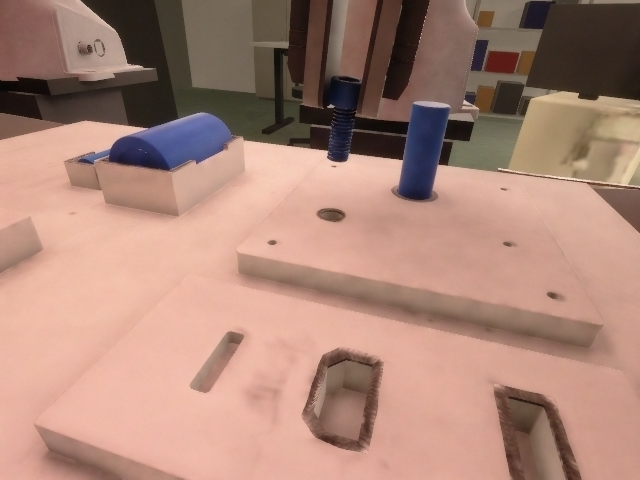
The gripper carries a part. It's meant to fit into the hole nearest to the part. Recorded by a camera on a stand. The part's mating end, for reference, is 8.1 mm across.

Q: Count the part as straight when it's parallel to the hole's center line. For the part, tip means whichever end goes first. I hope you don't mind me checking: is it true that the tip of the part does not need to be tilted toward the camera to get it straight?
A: No
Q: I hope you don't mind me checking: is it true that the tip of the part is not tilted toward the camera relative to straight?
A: Yes
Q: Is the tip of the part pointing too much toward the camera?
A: No
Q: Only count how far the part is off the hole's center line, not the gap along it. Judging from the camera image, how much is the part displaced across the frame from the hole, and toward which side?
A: 0.7 mm toward the right
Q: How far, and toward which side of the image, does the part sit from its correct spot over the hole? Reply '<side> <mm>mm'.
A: right 0.7mm
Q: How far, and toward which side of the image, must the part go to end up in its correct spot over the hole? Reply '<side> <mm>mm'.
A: left 0.7mm
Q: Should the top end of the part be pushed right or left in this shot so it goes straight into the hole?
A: Left.
